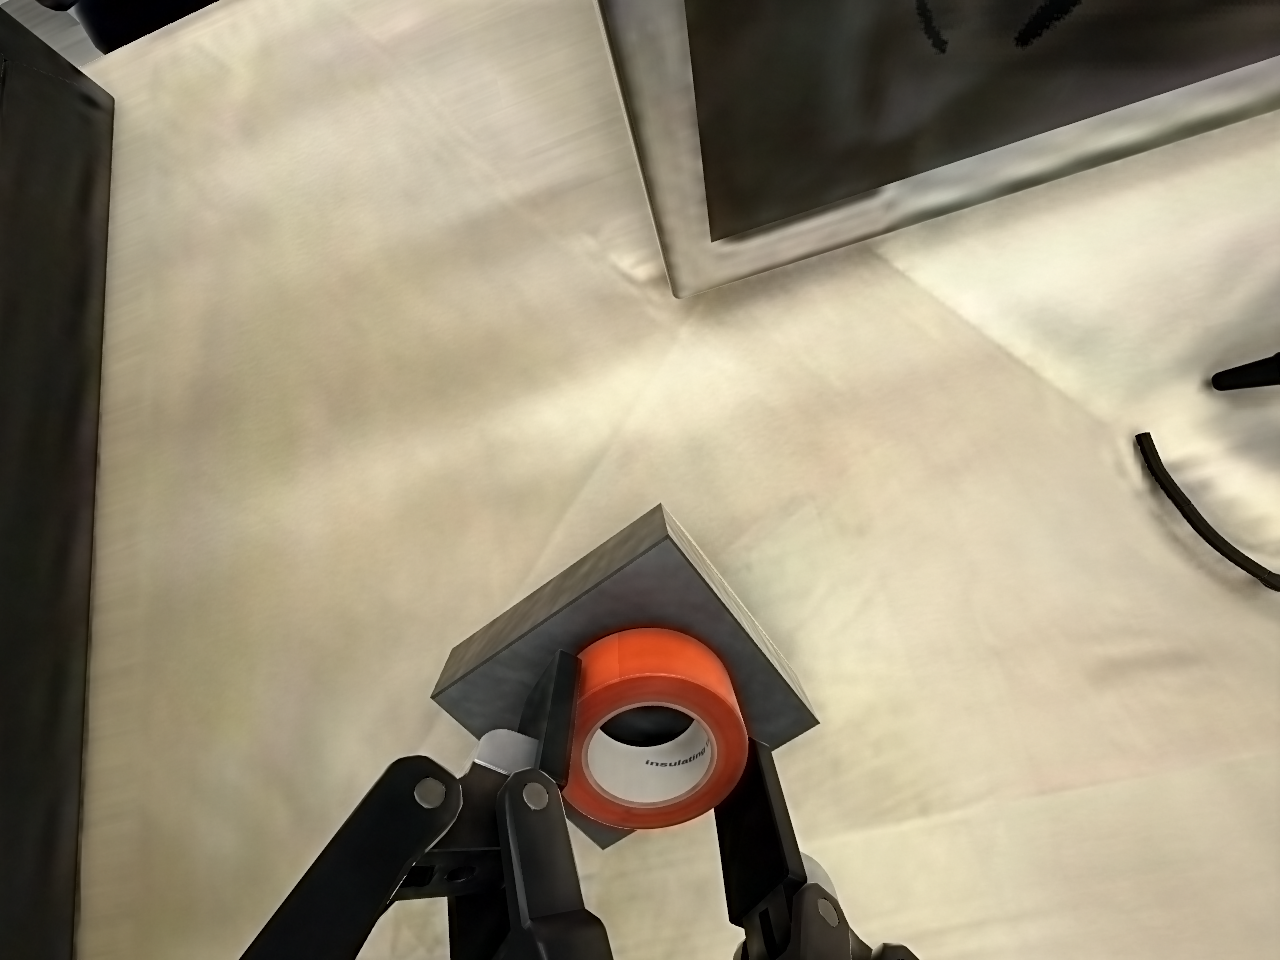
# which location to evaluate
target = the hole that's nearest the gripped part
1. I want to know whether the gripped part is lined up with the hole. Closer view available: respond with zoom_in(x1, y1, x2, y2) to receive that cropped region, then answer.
zoom_in(500, 510, 860, 870)
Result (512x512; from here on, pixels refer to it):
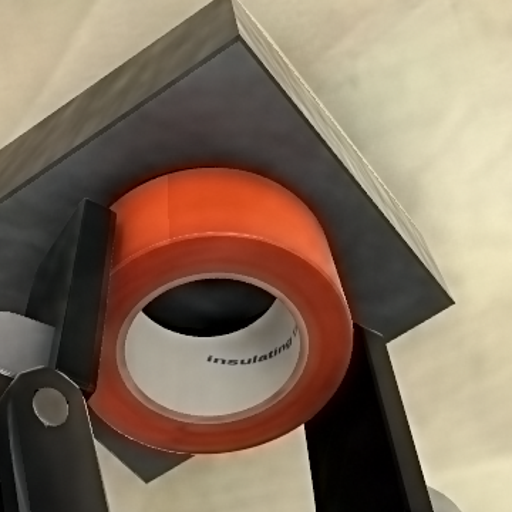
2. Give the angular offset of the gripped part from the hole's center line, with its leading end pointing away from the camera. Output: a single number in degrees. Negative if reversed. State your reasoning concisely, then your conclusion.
Leading end at (206, 274)
10 mm back along its center line: (209, 311)
If it were straight, that would be at (209, 312)
The difference has a component of 0.3 px toward the camera
At about 4.03 px/mm, that's 0.3 / 4.03 = 0.1 mm
Its tail end leans asin(0.1 / 10) = 1° that way, so its leading end points away from the camera
Answer: 1
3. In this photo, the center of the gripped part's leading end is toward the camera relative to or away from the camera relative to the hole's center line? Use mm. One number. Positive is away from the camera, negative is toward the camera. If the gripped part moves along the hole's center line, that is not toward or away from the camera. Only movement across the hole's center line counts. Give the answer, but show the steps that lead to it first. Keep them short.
Leading end at (206, 274), hole at (202, 274)
Gap along the axis ≈ 3.9 mm
Pushed straight in, it lands at (205, 261)
Its miss has a component of 12.9 px toward the camera
Scale that way ≈ 3.77 px/mm
Offset = 12.9 / 3.77 = 3.4 mm
Answer: -3.4
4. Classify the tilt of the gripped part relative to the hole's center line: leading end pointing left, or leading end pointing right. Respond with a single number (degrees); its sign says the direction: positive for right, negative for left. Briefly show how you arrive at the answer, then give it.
Leading end at (206, 274)
10 mm back along its center line: (209, 311)
If it were straight, that would be at (209, 312)
The difference has a component of 0.5 px right
At about 5.13 px/mm, that's 0.5 / 5.13 = 0.1 mm
Its tail end leans asin(0.1 / 10) = 1° that way, so its leading end points left
Answer: -1
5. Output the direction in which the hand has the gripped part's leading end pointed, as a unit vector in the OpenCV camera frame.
[-0.06, -0.32, 0.94]
